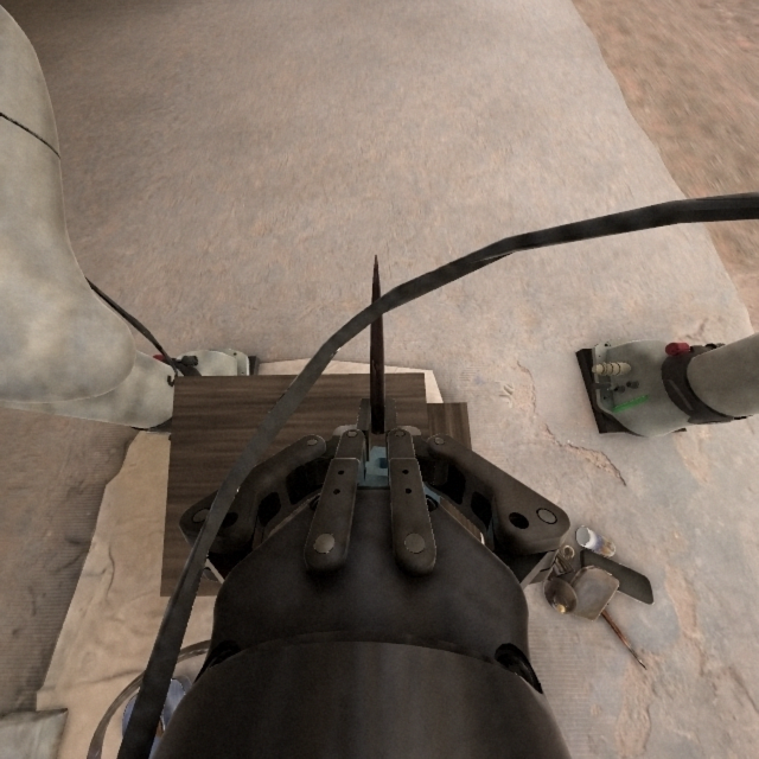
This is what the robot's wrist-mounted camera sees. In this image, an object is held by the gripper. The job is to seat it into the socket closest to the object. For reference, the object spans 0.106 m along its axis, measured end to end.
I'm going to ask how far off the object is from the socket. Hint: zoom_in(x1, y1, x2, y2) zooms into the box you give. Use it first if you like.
zoom_in(270, 300, 460, 490)
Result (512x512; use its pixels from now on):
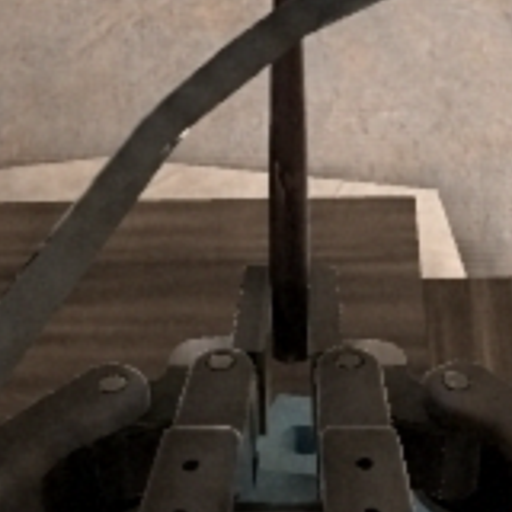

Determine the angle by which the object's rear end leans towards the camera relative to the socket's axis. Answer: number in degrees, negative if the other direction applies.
17

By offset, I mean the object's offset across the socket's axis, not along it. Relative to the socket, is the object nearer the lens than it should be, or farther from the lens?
Nearer
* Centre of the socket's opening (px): (306, 438)
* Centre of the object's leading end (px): (291, 350)
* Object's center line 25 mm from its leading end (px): (290, 266)
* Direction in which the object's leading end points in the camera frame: [0.01, 0.88, 0.47]
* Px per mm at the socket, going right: 3.8
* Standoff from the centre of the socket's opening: 0.027 m
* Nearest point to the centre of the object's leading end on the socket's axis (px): (305, 342)
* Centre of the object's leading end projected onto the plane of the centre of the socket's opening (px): (293, 449)
